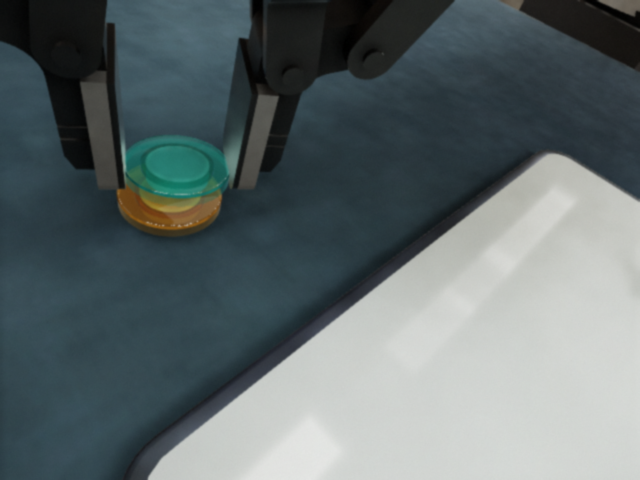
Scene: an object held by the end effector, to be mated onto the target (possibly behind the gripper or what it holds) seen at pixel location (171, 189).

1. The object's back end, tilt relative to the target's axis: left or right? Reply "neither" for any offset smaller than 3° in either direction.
neither
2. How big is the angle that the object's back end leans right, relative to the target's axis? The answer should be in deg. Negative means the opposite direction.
0
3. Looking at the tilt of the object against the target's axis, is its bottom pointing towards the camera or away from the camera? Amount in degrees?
towards, 3°
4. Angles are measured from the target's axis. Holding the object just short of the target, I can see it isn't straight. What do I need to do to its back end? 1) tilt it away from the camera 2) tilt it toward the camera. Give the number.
2
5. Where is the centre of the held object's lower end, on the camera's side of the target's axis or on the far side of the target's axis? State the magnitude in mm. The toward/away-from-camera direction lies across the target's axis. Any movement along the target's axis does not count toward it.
far side, 2.1 mm
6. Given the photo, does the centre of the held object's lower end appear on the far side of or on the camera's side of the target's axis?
far side
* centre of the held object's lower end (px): (177, 177)
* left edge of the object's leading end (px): (123, 174)
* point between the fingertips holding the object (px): (178, 150)
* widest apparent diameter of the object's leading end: 105 px
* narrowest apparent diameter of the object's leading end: 61 px
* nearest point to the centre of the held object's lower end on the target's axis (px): (171, 182)
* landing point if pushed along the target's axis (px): (177, 184)
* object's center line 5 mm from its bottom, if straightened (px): (177, 164)
